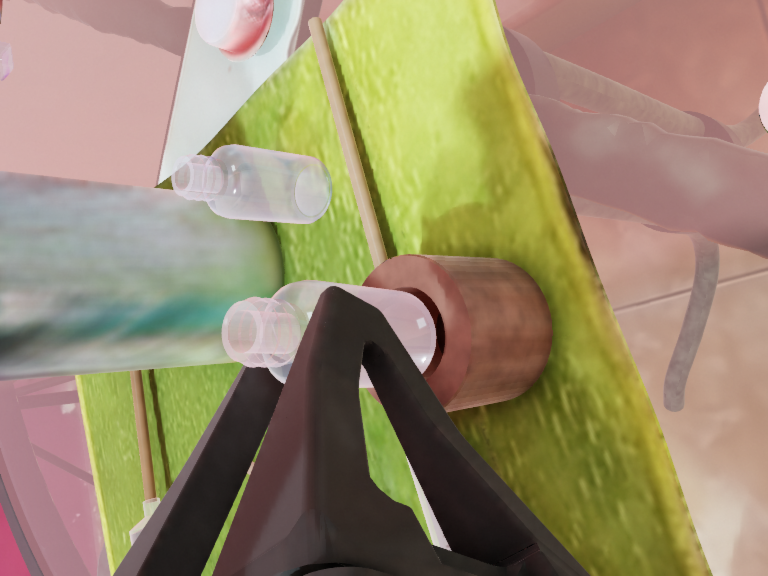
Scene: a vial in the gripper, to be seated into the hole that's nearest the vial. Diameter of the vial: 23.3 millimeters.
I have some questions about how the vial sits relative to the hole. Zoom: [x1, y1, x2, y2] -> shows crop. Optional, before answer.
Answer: [180, 160, 500, 480]
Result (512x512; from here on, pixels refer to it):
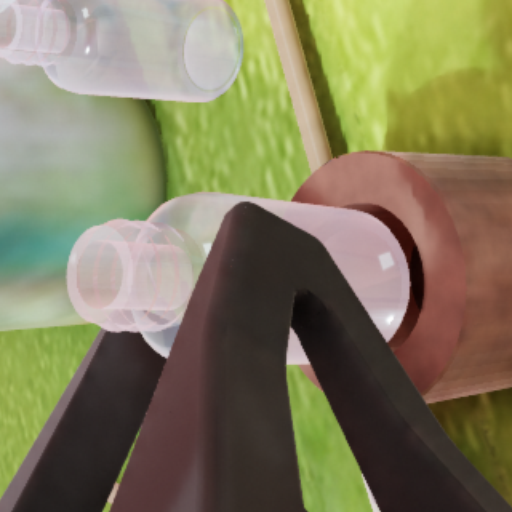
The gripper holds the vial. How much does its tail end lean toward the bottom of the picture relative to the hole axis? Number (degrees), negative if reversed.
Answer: -4
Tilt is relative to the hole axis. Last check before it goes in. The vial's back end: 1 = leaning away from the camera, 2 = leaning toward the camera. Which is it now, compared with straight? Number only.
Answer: 2
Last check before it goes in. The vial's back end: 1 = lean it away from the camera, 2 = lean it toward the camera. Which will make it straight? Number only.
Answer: 1
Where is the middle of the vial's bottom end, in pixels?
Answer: (353, 286)
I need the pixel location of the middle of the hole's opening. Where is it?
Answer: (362, 281)
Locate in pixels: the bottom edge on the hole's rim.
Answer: (368, 360)
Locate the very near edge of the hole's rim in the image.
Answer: (424, 276)
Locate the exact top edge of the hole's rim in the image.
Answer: (356, 202)
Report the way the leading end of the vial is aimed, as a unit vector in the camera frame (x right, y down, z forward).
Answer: [0.61, 0.08, 0.79]
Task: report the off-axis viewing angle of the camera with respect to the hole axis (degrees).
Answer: 41
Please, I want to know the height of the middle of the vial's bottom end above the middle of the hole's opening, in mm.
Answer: 1.6
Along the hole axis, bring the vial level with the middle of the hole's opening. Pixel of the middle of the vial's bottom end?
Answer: (360, 285)
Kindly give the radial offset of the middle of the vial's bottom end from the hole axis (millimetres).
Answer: 0.8
